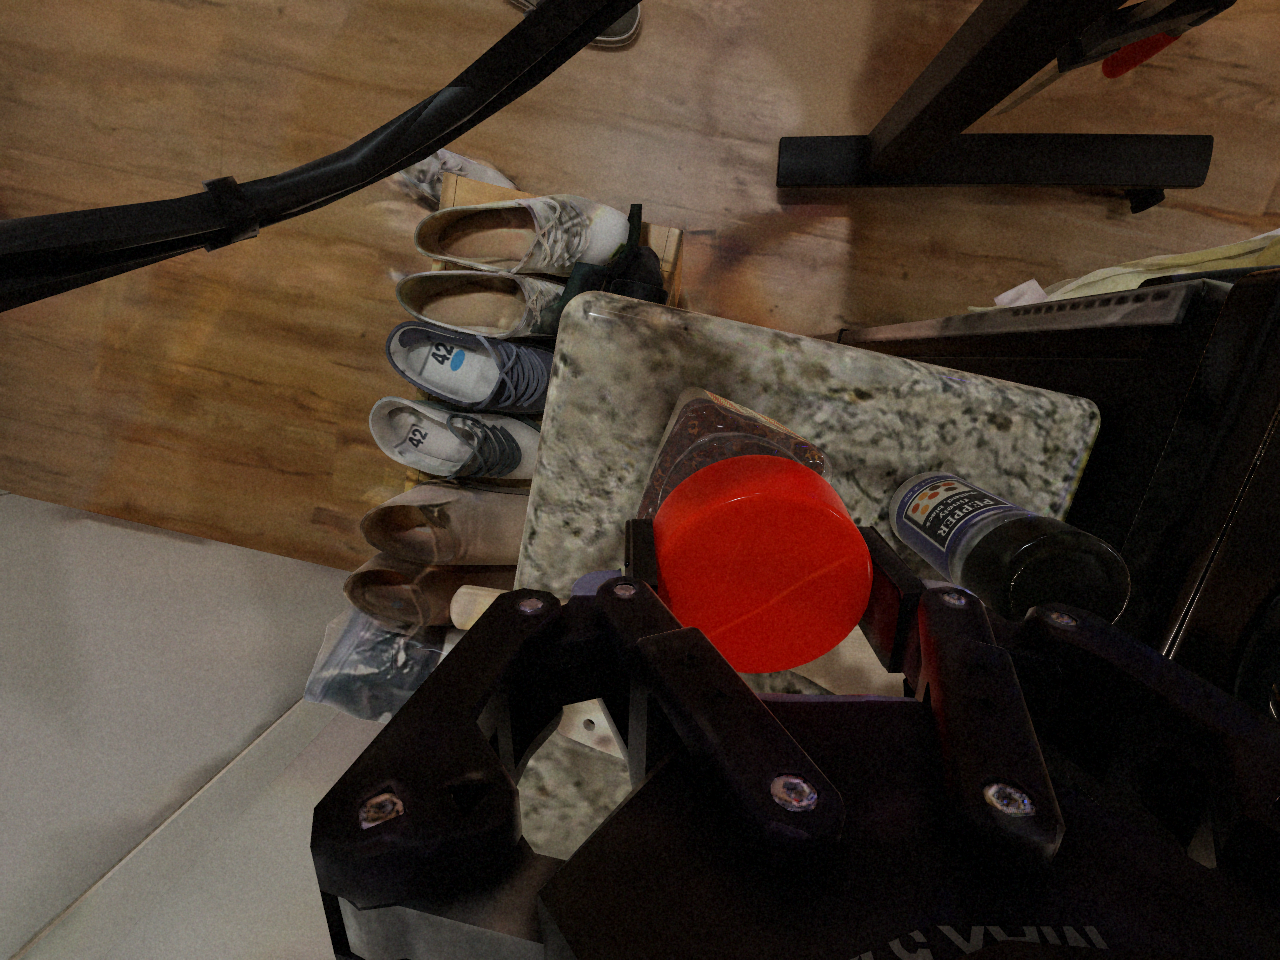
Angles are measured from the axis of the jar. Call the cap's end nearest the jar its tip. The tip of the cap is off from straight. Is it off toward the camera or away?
toward

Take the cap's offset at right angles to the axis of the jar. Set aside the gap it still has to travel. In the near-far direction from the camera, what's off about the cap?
It's too far from the camera.
